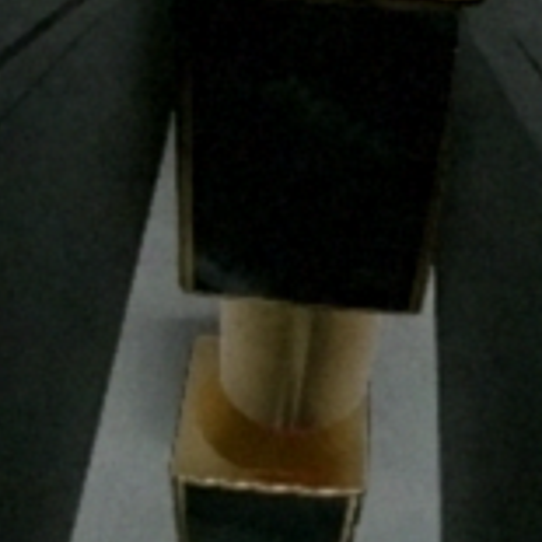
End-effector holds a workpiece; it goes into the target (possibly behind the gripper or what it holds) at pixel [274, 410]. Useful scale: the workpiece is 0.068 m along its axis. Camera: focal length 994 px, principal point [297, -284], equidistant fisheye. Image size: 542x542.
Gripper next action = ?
Tilt the workpiece's back end 2° toward the viewer, pivoting on its leading end. Shift the workpiece 1.9 mm to the left. Then slide it straight in.
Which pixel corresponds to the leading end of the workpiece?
[292, 396]
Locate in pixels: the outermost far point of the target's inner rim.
[280, 350]
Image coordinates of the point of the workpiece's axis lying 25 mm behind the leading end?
[305, 267]
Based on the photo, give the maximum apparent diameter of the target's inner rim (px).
157
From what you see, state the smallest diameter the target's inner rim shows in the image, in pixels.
123
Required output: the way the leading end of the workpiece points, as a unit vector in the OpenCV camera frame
[-0.06, 0.96, 0.28]
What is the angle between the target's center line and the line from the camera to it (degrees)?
31
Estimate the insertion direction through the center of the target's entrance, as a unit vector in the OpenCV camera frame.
[-0.05, 0.95, 0.32]
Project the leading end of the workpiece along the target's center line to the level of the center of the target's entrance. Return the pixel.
[290, 414]
